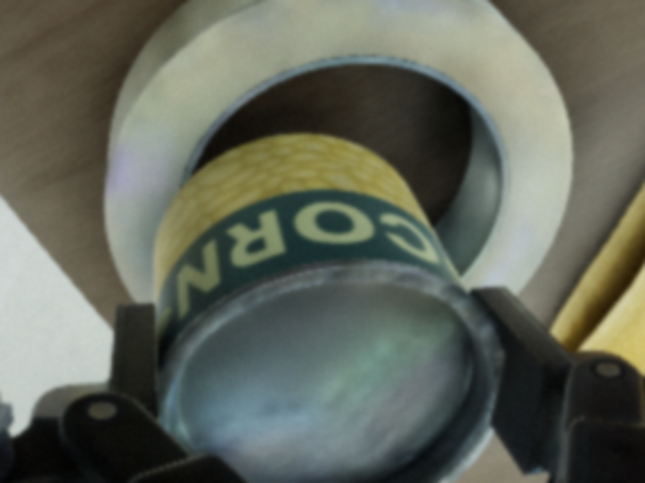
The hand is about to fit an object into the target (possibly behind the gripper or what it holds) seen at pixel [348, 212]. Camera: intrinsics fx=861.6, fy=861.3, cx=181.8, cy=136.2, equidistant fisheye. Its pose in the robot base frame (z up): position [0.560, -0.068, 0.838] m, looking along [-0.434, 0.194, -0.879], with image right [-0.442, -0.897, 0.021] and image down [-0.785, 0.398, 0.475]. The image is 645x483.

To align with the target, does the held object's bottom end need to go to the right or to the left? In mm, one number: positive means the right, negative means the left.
+15.7

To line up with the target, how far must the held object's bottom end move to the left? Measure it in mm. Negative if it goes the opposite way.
-15.7

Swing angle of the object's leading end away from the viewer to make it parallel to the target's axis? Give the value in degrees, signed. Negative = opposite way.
-4.5

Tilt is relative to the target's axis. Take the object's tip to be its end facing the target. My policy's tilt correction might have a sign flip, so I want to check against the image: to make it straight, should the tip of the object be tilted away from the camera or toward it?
The tip should be tilted toward the camera.

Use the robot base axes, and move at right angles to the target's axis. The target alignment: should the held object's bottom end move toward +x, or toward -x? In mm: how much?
2.3 mm +x

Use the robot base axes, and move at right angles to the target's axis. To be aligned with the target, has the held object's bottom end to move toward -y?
yes

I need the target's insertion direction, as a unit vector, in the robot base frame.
[0.00, 0.00, -1.00]

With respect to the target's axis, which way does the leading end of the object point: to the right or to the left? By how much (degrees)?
1.8° left

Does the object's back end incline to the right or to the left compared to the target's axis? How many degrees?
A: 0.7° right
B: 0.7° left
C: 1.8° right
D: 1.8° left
C

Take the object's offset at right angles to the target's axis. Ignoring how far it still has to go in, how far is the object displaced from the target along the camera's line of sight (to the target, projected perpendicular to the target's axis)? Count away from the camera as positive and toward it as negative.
+4.8 mm

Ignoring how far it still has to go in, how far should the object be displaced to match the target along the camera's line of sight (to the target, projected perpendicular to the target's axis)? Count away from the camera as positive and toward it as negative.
-4.8 mm

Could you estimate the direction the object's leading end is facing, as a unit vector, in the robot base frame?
[-0.07, 0.04, -1.00]
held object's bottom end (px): (290, 258)
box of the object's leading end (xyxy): [153, 132, 422, 364]
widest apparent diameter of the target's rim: 324 px
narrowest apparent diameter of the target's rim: 264 px
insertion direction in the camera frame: [-0.02, -0.48, 0.88]
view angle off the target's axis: 35.5°
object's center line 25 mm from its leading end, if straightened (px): (305, 328)
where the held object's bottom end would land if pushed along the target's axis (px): (288, 246)
